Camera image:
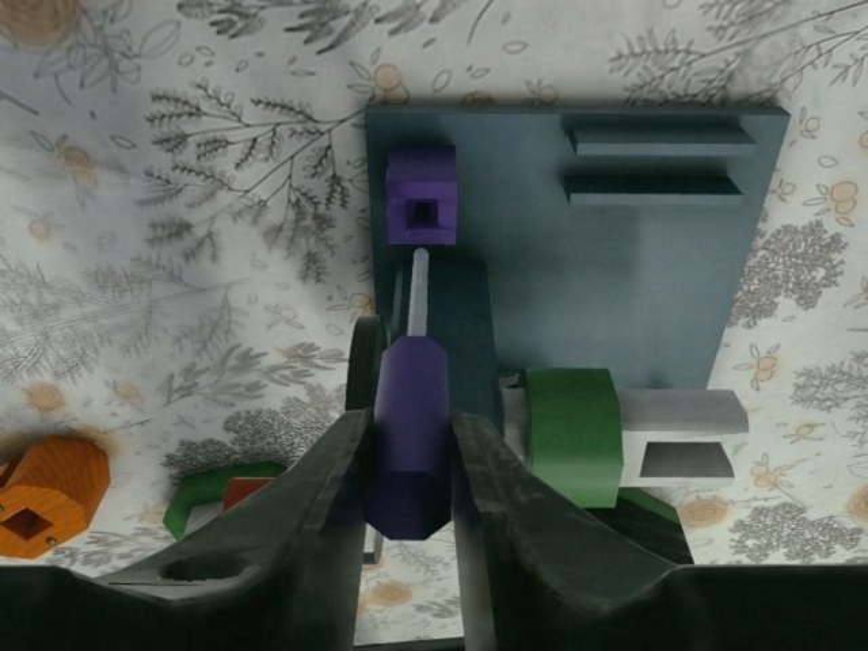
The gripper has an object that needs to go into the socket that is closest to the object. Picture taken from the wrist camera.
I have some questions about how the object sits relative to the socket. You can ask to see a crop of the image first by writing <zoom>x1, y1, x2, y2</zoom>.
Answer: <zoom>340, 150, 510, 320</zoom>
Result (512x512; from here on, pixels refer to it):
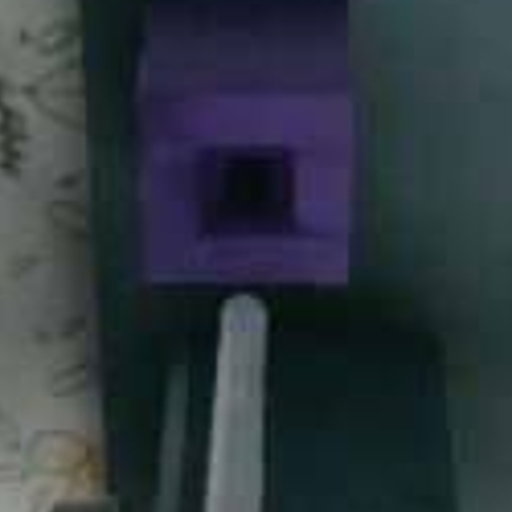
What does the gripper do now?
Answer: Swing the object's tail end 11.2° away from the camera, pivoting on its leading end. Move the object 8.5 mm towards the camera. Then push it straight in.
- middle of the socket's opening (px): (246, 191)
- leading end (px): (244, 310)
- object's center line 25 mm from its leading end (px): (240, 385)
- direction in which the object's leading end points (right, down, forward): [0.00, -0.42, 0.91]
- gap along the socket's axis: 14.4 mm
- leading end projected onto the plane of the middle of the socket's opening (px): (246, 252)
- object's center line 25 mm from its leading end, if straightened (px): (239, 425)
